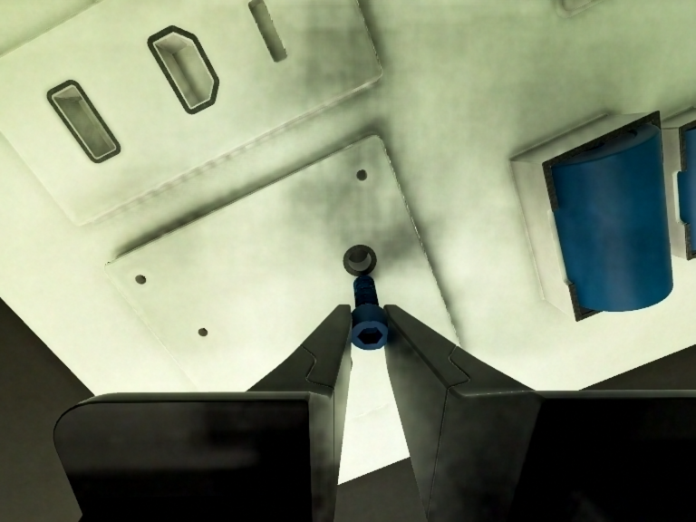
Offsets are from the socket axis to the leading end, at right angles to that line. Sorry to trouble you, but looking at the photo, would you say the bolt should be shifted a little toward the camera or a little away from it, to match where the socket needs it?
toward
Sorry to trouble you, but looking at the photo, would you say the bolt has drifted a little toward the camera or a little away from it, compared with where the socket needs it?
away
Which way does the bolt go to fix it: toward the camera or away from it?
Toward the camera, 9 mm.
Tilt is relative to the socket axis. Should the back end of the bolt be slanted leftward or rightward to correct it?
It should be slanted rightward.
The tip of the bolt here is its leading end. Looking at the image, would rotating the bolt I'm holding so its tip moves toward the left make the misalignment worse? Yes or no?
No
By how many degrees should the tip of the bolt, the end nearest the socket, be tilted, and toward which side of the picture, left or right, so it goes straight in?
6° to the left
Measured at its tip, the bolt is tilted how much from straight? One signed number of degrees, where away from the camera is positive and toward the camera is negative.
-9°
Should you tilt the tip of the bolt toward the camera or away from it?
away
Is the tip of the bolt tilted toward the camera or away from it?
toward
